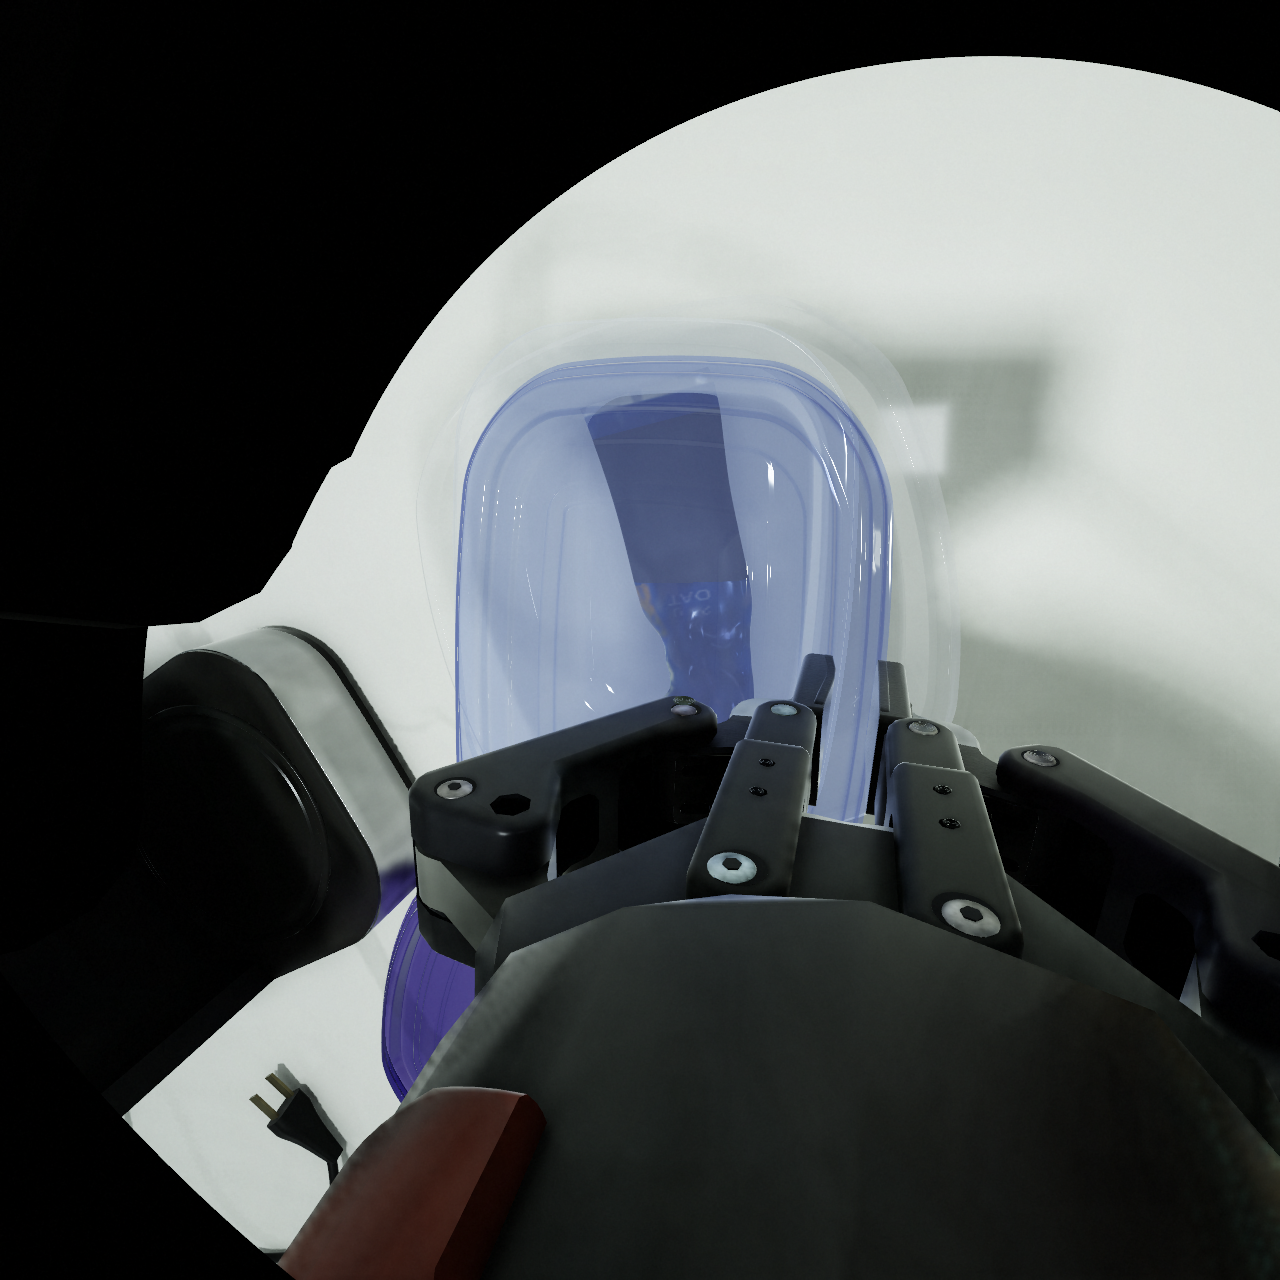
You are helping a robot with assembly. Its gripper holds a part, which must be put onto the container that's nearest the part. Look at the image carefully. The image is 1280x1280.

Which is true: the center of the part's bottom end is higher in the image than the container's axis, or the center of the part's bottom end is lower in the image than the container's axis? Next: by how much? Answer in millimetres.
14.2 mm lower
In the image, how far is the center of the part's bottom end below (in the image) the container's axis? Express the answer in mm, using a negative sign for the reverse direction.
14.2
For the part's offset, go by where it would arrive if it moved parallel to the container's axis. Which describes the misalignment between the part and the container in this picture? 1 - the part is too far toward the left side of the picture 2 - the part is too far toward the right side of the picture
2
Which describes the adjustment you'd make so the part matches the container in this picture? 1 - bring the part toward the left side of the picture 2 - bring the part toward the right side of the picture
1
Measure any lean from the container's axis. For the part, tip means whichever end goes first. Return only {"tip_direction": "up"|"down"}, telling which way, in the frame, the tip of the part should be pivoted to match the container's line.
{"tip_direction": "up"}
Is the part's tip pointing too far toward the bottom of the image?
Yes
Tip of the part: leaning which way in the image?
Right
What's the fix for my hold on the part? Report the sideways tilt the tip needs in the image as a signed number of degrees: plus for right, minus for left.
-3°
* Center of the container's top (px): (632, 611)
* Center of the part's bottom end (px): (647, 670)
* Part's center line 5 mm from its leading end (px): (641, 674)
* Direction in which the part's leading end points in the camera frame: [0.34, -0.17, 0.92]
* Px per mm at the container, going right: 3.4
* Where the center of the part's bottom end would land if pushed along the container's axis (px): (656, 661)
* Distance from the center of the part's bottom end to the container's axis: 15.8 mm
